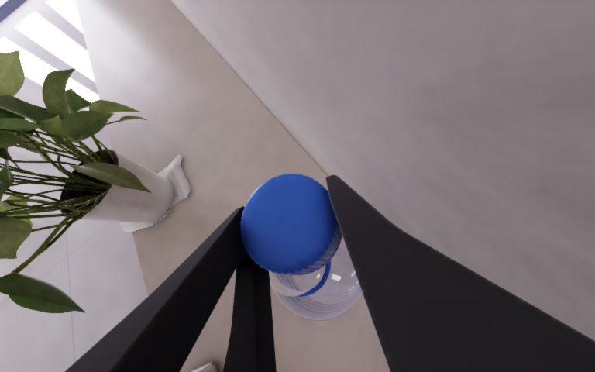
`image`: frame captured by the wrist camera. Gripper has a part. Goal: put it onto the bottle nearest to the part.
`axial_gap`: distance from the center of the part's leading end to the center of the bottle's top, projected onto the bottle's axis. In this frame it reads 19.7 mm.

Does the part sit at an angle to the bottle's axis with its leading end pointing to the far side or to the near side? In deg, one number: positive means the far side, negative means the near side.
-2
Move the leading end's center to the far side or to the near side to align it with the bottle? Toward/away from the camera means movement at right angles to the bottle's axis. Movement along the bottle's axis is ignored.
Far side
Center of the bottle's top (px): (291, 261)
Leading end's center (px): (297, 226)
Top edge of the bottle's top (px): (296, 230)
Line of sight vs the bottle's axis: 18 degrees
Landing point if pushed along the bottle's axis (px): (310, 233)
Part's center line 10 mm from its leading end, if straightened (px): (288, 221)
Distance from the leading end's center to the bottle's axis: 14 mm
